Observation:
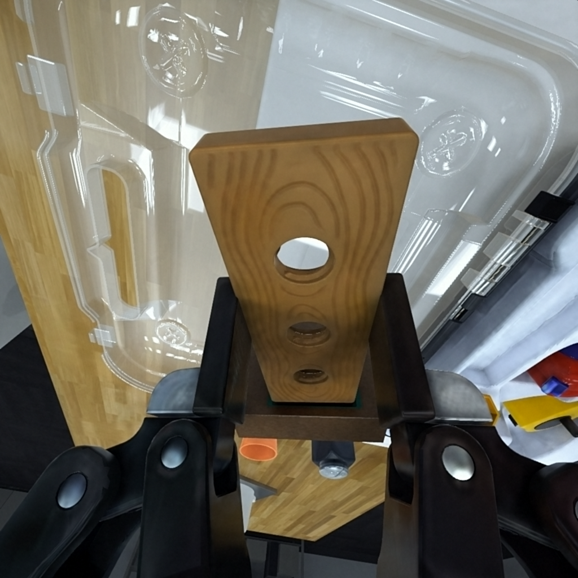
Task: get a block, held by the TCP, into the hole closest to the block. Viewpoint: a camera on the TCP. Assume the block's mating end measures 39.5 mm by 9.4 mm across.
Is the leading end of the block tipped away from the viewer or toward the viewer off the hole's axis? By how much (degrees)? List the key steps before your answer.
Leading end at (312, 393)
50 mm back along its center line: (309, 336)
If it were straight, that would be at (308, 316)
The difference has a component of 18.0 px toward the viewer
At about 1.9 px/mm, that's 18.0 / 1.9 = 9.5 mm
Its tail end leans asin(9.5 / 50) = 11° that way, so its leading end points away from the viewer
So: away, 11°

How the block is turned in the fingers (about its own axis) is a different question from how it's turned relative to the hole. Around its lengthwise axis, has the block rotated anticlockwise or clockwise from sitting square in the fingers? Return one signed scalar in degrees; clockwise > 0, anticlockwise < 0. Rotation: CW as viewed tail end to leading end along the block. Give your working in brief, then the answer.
Across its leading end, its midline runs from (272, 392) to (353, 393)
Square in the fingers, that would run from (272, 392) to (353, 393)
So it's rolled about 0°
So: 0
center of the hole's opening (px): (313, 396)
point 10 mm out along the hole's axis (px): (313, 383)
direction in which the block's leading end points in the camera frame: [0.09, 0.69, 0.72]
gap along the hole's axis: 2.2 mm
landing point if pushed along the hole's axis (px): (312, 395)
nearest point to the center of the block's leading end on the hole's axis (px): (313, 393)
